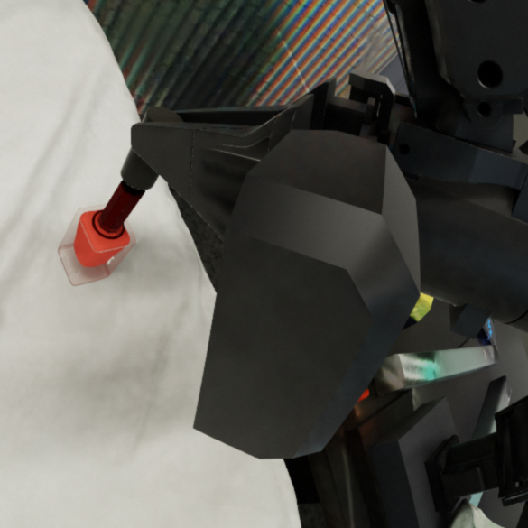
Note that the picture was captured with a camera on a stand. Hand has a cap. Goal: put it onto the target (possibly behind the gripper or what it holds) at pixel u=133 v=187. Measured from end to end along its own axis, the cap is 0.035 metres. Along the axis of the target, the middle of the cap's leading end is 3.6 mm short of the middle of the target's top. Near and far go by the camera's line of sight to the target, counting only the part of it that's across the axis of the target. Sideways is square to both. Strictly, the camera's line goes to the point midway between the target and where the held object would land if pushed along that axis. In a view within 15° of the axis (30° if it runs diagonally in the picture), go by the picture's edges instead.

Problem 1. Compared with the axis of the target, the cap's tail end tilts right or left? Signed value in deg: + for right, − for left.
-6.4
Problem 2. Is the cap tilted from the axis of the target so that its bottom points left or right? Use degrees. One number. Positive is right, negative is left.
6.4
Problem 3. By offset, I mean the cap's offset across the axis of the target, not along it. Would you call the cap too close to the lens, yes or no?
No
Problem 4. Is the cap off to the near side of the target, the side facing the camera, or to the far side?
far
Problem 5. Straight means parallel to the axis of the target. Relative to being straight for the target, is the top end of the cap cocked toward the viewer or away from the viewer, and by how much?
Away from the viewer, 3.3°
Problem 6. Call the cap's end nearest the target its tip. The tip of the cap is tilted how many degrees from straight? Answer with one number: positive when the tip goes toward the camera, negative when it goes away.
+3.3°
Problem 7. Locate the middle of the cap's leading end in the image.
(137, 177)
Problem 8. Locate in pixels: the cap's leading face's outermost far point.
(143, 168)
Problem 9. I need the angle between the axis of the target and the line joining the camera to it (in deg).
46.6°
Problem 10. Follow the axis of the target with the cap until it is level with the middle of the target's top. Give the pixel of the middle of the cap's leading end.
(134, 182)
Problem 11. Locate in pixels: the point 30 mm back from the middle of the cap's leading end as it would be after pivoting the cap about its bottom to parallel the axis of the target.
(167, 132)
